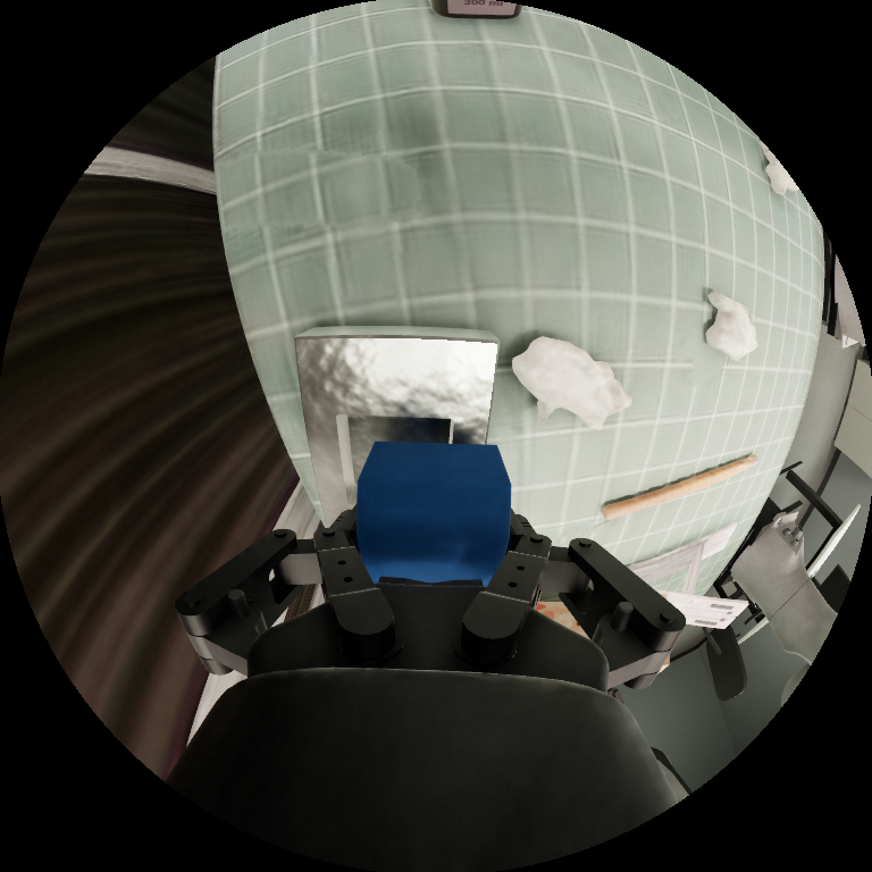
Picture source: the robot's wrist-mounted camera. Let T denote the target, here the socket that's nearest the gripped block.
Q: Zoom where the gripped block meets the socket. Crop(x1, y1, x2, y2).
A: crop(290, 320, 610, 640)
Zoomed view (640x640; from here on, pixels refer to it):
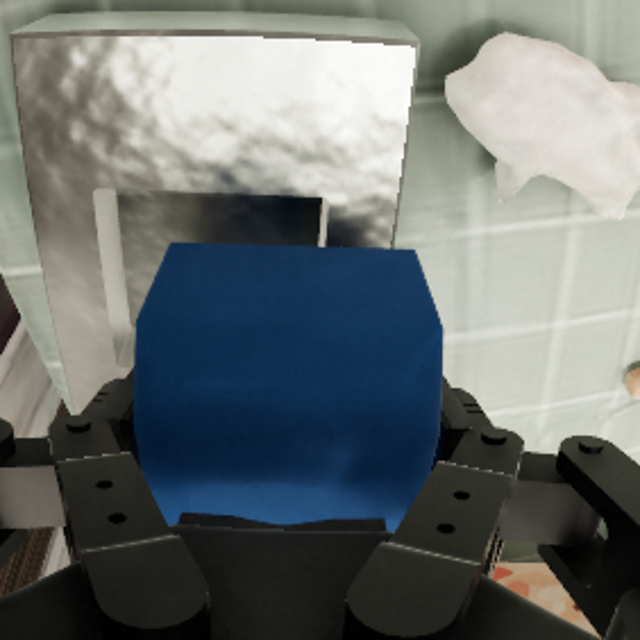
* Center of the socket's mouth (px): (210, 292)
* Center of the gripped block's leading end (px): (290, 348)
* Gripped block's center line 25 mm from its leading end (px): (287, 408)
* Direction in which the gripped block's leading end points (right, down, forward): [0.02, -0.42, 0.91]
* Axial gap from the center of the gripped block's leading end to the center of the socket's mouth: 19 mm
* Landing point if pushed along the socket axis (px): (290, 307)
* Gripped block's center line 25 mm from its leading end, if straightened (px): (290, 413)
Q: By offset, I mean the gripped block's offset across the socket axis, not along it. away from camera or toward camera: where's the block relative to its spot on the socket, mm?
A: away from camera, 3 mm
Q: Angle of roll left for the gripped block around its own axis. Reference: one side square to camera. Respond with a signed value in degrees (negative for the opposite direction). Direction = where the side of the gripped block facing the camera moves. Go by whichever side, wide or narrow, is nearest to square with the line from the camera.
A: 1
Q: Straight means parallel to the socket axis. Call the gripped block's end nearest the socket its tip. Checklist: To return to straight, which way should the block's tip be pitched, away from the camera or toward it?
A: The tip should be pitched 4° toward the camera.
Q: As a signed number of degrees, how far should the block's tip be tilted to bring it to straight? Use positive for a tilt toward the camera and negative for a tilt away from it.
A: +4°
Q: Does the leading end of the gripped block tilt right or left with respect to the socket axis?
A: Right
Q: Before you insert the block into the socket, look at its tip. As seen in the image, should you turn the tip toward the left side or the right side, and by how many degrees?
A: The left side, 2 degrees
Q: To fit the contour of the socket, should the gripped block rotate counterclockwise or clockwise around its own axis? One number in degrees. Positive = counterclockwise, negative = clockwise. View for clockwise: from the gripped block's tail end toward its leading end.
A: -1
